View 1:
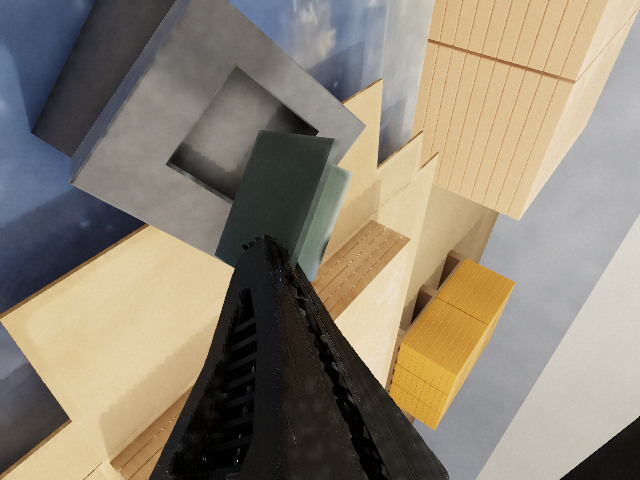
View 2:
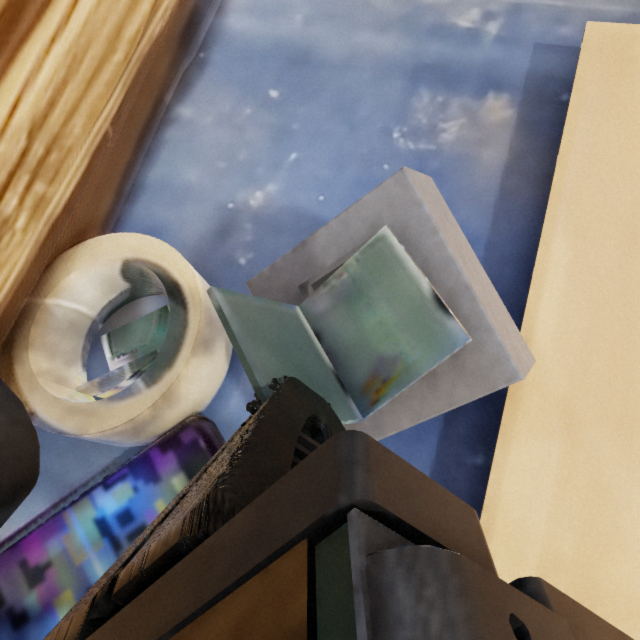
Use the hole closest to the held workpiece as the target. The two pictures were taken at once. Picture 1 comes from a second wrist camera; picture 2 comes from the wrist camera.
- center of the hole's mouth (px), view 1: (246, 147)
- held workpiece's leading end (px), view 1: (287, 210)
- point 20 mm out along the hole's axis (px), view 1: (261, 161)
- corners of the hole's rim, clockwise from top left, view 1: (235, 62), (319, 131), (255, 218), (165, 164)
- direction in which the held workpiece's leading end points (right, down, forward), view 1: [-0.57, -0.24, 0.79]
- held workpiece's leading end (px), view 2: (375, 323)
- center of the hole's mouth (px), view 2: (365, 310)
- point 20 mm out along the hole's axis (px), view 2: (341, 317)
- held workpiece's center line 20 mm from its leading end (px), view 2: (342, 316)
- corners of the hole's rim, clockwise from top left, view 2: (297, 286), (383, 228), (443, 338), (349, 386)
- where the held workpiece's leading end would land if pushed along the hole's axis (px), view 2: (408, 312)
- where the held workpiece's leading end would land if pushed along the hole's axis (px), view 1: (261, 183)

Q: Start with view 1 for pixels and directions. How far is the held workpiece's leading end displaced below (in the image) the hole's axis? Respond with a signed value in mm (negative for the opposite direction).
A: 16

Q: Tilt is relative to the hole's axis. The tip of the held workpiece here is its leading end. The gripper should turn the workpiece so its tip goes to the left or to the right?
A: So the tip goes to the right.

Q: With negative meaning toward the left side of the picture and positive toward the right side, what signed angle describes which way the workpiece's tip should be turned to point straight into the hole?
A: +11.2°

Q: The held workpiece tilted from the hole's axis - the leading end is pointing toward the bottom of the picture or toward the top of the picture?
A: down

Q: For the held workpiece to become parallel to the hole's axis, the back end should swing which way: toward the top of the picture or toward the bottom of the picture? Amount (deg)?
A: 9.0 degrees down

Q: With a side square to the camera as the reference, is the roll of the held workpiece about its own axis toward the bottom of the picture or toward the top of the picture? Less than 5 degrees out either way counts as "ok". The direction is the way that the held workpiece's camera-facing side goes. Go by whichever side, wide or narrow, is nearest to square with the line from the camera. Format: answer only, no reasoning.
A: ok

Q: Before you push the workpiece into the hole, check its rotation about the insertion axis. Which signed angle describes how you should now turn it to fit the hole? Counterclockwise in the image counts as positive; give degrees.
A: -11.0°

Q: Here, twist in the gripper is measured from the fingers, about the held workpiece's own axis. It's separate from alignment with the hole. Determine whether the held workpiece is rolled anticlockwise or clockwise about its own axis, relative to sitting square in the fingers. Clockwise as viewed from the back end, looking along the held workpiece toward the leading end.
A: clockwise

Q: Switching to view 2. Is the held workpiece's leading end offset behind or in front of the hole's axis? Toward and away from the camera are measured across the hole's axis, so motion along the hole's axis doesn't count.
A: in front

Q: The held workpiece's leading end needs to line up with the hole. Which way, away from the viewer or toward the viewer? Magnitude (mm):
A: 16 mm away
